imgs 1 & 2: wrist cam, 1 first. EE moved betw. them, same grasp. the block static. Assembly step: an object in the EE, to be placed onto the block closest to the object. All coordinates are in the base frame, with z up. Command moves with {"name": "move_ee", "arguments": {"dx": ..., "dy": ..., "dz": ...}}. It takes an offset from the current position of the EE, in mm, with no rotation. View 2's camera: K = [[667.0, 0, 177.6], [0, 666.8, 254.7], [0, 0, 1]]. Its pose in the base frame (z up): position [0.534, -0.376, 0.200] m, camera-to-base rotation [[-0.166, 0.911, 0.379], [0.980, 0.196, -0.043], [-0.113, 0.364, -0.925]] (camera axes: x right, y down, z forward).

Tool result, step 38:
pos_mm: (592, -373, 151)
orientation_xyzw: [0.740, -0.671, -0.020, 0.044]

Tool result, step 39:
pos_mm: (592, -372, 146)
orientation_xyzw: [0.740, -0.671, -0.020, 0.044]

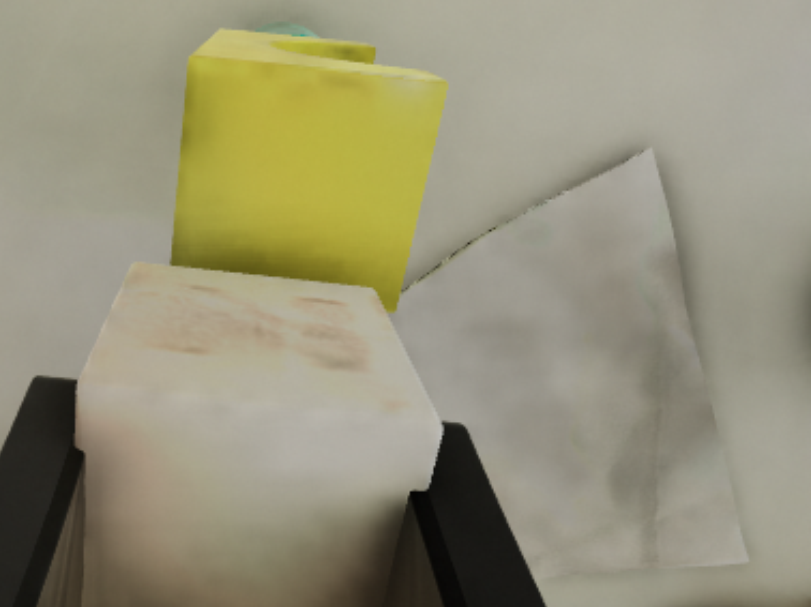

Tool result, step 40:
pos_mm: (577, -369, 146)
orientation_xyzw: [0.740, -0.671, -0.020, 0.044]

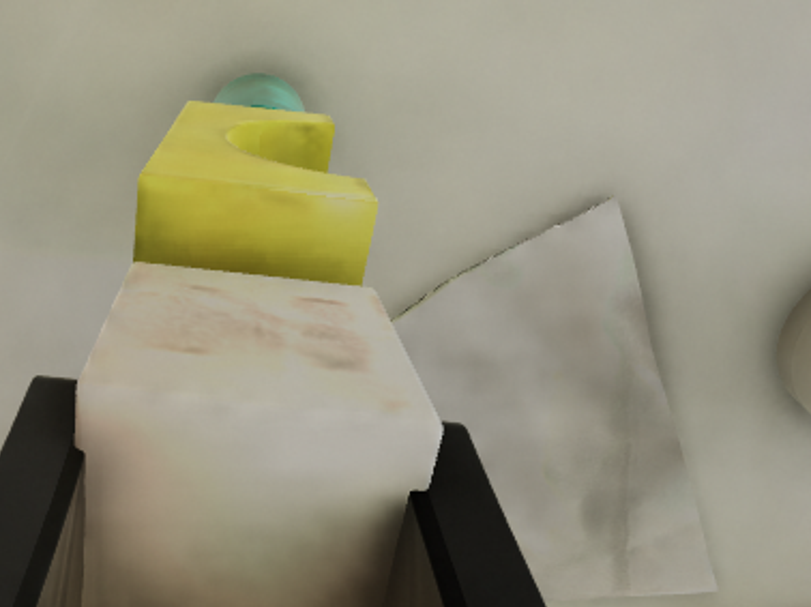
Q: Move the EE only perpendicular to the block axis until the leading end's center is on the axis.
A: {"name": "move_ee", "arguments": {"dx": -8, "dy": -1, "dz": 0}}

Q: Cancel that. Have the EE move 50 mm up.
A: {"name": "move_ee", "arguments": {"dx": 0, "dy": 0, "dz": 50}}

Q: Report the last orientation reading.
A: [0.740, -0.671, -0.020, 0.044]
